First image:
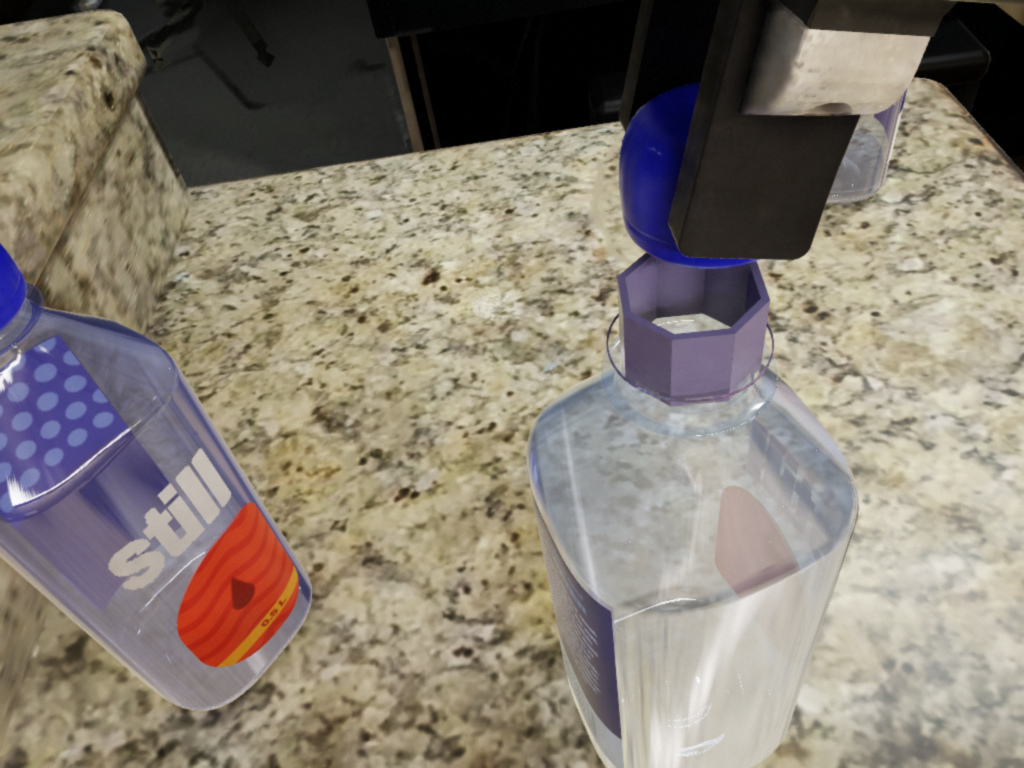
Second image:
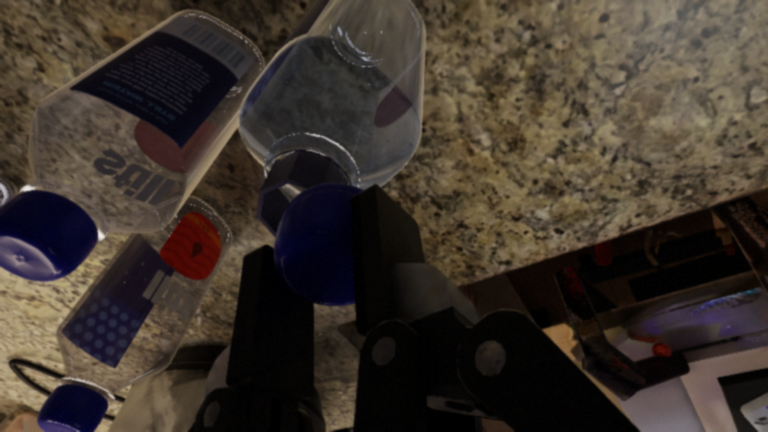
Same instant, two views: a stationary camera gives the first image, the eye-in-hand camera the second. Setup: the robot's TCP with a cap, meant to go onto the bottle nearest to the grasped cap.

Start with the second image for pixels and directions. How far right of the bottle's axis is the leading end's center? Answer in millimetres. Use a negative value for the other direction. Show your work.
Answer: Leading end at (338, 224), bottle at (297, 215)
Gap along the axis ≈ 4.6 mm
Pushed straight on, it lands at (341, 214)
Its miss has a component of 41.4 px right
Scale that way ≈ 3.32 px/mm
Offset = 41.4 / 3.32 = 12.5 mm
So: 12.5
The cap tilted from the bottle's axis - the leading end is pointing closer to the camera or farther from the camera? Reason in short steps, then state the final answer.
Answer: If it were straight, the cap would be seen about 42° from end-on
It's seen about 39° from end-on
Its rear end leans 42 - 39 = 3° closer to the camera, so its leading end points farther from the camera
So: Farther
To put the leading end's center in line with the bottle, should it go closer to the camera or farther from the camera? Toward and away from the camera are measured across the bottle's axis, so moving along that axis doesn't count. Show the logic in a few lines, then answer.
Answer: The second image: leading end at (338, 224), bottle at (297, 215)
The first image: leading end at (711, 220), bottle at (690, 287)
Let g be the gap along the axis, d the offset away from the second image's camera, and s the offset to the right in the second image
s ≈ 12.5 mm
In the second image it looks -1.3 mm out along the axis: 0.68 g + 0.73 d - 0.05 s = -1.3
In the first image it looks 12.1 mm out along the axis: 0.75 g - 0.39 d + 0.53 s = 12.1
Solving: g = 4.6 mm, d = -5.2 mm
So: Farther
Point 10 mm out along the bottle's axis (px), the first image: (692, 241)
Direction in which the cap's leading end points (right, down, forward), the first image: [0.15, 0.71, 0.68]
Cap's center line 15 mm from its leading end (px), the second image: (331, 259)
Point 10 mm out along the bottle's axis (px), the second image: (289, 237)
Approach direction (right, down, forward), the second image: [0.09, -0.64, 0.77]
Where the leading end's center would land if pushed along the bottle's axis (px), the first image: (710, 240)
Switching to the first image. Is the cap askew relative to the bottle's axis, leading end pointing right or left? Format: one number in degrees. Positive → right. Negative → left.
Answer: 2
